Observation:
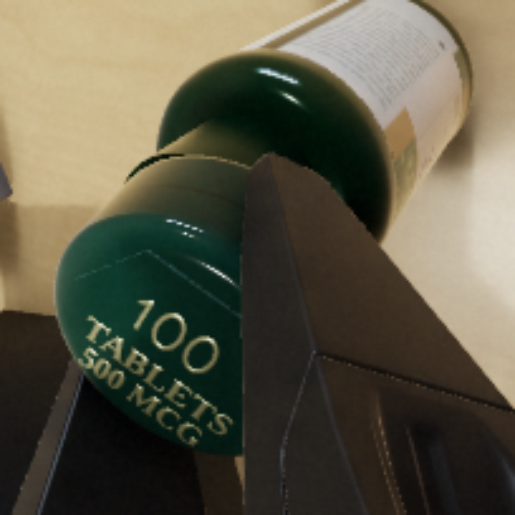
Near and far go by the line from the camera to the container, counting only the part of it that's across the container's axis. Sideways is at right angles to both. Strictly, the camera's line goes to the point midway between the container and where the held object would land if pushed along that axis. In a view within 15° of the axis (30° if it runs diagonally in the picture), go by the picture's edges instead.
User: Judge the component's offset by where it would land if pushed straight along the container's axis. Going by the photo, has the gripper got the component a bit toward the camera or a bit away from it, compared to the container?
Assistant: A bit toward the camera, 6 mm.

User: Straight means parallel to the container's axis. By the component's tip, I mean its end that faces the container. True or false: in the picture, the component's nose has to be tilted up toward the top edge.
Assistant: False

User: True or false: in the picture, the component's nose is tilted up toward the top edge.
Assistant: True

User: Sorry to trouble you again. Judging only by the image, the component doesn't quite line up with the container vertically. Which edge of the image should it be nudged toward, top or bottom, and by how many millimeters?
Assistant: Top, 6 mm
